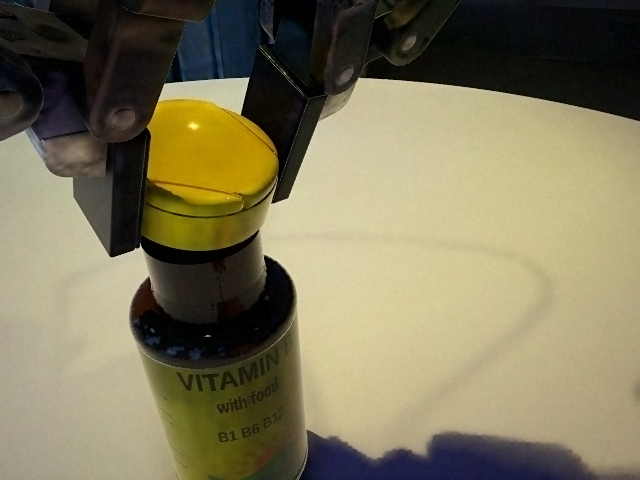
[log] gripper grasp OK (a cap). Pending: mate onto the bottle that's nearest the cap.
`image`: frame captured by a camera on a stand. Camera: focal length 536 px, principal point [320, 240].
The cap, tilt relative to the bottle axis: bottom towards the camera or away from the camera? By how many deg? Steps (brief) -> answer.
Bottom at [195, 194]
10 mm back along its center line: [197, 165]
If it were straight, that would be at [188, 160]
The difference has a component of 4.3 px towards the camera
At about 1.72 px/mm, that's 4.3 / 1.72 = 2.5 mm
Its back end leans asin(2.5 / 10) = 14° that way, so its bottom points away from the camera
Final answer: 14 degrees away

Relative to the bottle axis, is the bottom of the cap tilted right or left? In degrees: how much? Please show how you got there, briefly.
Bottom at [195, 194]
10 mm back along its center line: [197, 165]
If it were straight, that would be at [188, 160]
The difference has a component of 7.9 px right
At about 4.08 px/mm, that's 7.9 / 4.08 = 1.9 mm
Its back end leans asin(1.9 / 10) = 11° that way, so its bottom points left
Final answer: 11 degrees left

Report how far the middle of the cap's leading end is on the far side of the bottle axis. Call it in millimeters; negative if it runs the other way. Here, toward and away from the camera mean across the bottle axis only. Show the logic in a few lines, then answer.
Bottom at [195, 194], bottle at [201, 229]
Gap along the axis ≈ 10.5 mm
Pushed straight on, it lands at [201, 228]
Its miss has a component of 0.8 px away from the camera
Scale that way ≈ 1.94 px/mm
Offset = 0.8 / 1.94 = 0.4 mm
Final answer: 0.4

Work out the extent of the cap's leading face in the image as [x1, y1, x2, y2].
[115, 147, 269, 250]

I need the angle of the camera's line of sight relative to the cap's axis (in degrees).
48

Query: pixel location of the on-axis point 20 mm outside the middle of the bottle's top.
[188, 162]

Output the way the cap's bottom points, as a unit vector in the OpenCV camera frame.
[-0.23, 0.68, 0.70]

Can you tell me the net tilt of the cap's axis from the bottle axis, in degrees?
19
